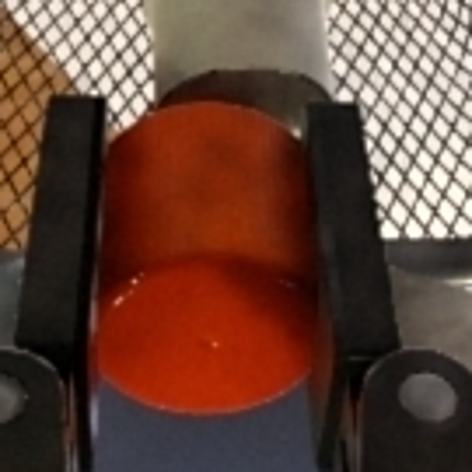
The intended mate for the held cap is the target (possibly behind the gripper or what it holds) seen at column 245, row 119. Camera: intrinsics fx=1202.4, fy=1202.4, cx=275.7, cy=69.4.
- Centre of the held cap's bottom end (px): (205, 185)
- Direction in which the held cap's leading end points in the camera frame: [-0.06, -0.62, 0.78]
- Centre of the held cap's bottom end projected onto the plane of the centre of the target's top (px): (202, 121)
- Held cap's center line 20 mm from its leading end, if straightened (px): (210, 336)
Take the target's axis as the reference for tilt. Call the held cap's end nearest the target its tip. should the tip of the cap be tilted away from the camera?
no
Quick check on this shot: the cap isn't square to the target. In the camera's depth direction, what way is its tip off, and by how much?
Away from the camera, 15°
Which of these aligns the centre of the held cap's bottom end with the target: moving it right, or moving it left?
Right
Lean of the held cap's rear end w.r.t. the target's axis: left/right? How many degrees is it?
0°
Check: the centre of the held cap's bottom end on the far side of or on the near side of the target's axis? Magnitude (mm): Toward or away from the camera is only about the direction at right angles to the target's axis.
Near side, 0.2 mm
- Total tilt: 15°
